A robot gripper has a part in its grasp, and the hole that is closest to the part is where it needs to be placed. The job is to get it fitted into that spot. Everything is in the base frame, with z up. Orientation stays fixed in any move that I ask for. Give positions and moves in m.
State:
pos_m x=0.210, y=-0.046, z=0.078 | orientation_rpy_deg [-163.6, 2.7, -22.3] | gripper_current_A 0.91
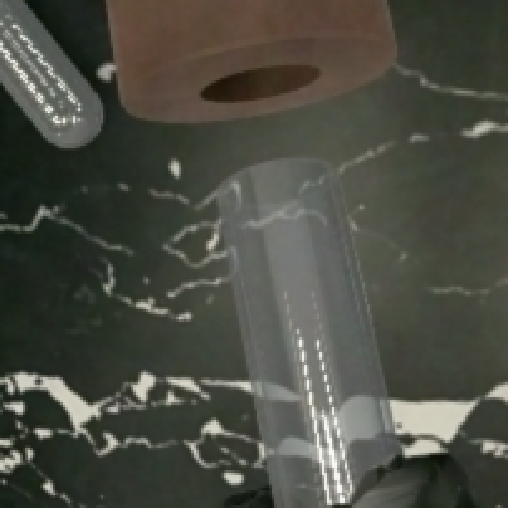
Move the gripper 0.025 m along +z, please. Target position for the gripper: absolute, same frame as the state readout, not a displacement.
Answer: x=0.210, y=-0.046, z=0.103
